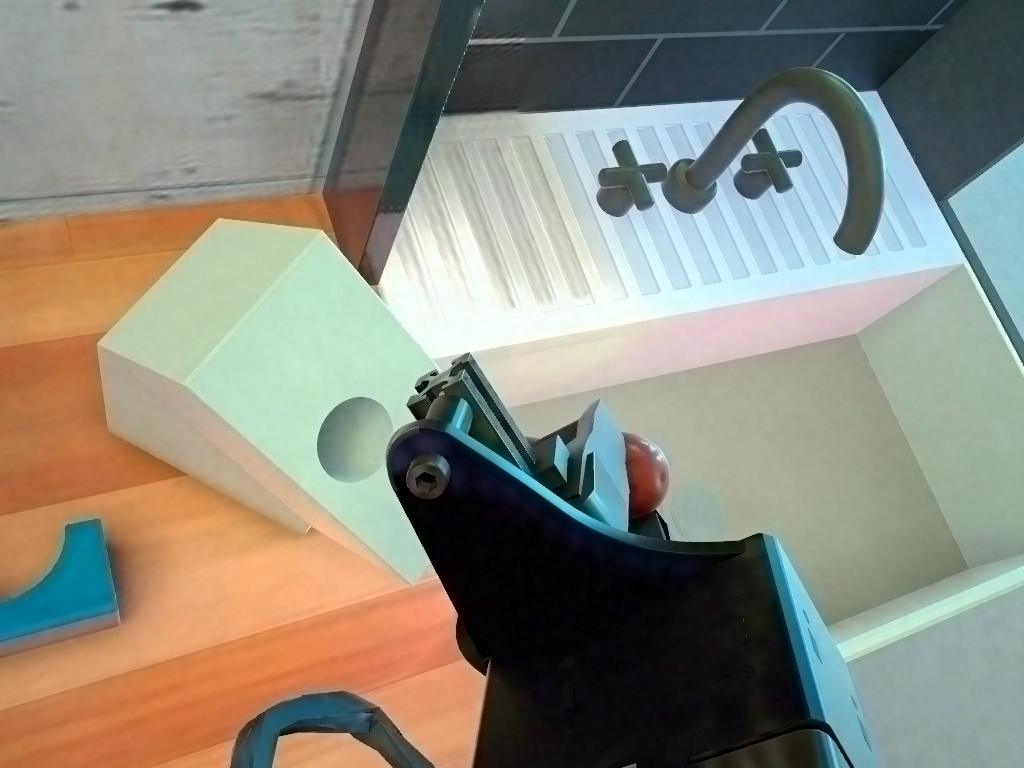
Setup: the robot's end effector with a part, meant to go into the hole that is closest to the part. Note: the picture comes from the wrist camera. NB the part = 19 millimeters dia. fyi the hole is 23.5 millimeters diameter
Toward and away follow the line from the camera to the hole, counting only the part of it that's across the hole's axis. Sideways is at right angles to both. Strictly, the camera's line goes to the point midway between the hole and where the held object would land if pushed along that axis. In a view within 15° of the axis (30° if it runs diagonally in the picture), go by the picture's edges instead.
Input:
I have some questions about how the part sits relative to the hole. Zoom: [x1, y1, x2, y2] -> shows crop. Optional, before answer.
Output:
[260, 340, 480, 560]
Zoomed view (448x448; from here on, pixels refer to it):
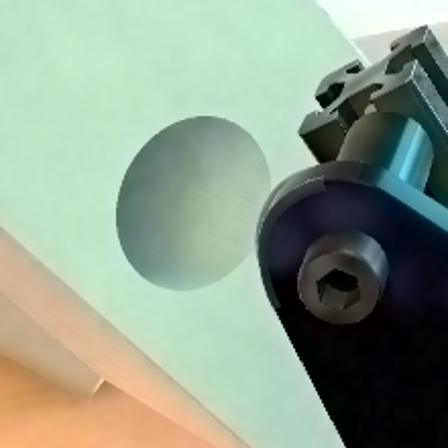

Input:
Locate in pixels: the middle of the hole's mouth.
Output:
(196, 203)

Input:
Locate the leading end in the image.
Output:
(296, 236)

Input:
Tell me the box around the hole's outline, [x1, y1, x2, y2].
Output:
[115, 116, 271, 290]

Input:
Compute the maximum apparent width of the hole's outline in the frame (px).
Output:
180

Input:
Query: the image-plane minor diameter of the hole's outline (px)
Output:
148

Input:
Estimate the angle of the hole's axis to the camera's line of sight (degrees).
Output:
34.6

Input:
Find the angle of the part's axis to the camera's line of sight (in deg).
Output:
46.1

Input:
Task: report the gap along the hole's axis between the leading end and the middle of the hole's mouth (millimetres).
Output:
21

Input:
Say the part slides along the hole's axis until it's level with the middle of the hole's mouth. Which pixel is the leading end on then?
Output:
(208, 198)

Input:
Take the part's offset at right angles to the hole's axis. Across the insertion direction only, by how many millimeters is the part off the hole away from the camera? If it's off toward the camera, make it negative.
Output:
+1 mm

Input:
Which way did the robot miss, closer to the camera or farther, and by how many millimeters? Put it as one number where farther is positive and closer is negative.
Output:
+1 mm

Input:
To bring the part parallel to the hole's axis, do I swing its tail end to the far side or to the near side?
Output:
near side

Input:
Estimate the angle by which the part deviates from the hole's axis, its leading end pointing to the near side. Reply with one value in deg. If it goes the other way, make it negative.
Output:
6.9

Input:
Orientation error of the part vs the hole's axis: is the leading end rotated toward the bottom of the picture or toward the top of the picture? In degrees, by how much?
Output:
12.4° down
